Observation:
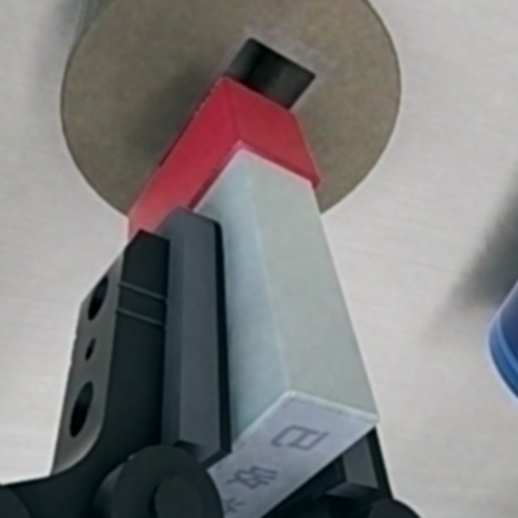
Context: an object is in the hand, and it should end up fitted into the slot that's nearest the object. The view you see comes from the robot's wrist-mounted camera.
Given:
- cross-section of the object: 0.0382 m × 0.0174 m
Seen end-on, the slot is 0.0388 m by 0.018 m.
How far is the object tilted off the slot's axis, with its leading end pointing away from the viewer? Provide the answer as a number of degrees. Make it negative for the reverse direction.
2
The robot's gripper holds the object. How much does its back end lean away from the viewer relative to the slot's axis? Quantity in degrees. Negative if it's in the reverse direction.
-2
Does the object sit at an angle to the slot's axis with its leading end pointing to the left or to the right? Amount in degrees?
left, 1°
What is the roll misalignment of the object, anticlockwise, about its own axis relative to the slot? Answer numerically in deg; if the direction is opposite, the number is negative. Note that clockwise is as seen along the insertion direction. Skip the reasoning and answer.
0
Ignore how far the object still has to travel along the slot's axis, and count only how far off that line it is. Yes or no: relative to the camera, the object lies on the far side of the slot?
No
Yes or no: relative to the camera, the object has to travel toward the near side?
No
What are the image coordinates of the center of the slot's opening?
[234, 123]
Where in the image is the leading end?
[208, 167]
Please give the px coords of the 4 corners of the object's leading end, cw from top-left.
[222, 74], [297, 114], [196, 243], [126, 216]
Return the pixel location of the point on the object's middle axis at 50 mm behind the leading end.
[238, 375]
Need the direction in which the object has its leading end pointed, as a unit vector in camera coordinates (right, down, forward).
[-0.11, -0.61, 0.79]
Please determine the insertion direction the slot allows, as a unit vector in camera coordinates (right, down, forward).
[-0.10, -0.64, 0.76]
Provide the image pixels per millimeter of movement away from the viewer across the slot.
3.7
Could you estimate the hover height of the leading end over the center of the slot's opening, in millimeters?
17.1 mm
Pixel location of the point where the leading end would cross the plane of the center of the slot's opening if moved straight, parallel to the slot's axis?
[203, 121]
